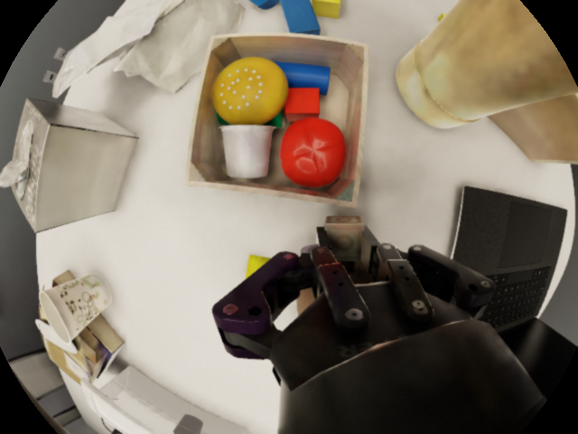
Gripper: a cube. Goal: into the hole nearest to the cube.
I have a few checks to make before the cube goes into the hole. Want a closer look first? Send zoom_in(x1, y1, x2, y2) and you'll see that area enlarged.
zoom_in(290, 210, 390, 310)
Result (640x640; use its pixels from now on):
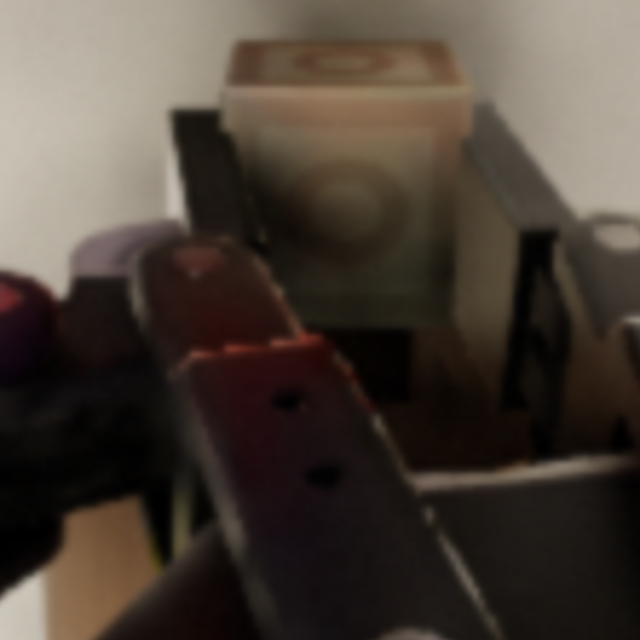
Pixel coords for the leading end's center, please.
x=339, y=284
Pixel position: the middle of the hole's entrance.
x=317, y=355
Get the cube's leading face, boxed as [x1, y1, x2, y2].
[219, 245, 463, 329]
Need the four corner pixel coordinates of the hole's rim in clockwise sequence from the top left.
x=192, y=314, x=414, y=306, x=461, y=400, x=201, y=411
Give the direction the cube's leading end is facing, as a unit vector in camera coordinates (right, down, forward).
[0.04, 0.98, 0.19]
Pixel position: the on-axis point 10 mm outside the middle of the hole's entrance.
x=320, y=280
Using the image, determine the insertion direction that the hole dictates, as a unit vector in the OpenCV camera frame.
[0.04, 0.98, 0.18]
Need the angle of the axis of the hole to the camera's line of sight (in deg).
67
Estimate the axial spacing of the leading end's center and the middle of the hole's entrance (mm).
6.4
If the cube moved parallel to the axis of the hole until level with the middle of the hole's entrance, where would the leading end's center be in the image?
x=338, y=331
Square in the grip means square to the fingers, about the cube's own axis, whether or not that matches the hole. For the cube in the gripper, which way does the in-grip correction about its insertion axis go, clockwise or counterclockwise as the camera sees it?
counterclockwise
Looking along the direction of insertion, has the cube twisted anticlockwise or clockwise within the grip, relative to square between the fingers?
clockwise
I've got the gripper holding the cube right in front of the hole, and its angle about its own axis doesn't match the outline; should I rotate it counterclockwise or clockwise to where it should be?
Rotate it 7° counterclockwise.
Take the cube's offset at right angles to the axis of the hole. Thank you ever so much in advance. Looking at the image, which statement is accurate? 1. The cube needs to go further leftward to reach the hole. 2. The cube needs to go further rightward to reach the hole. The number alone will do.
1
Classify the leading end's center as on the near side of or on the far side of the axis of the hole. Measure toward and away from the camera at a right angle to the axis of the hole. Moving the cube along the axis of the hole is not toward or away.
Far side
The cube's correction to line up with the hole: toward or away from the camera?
Toward
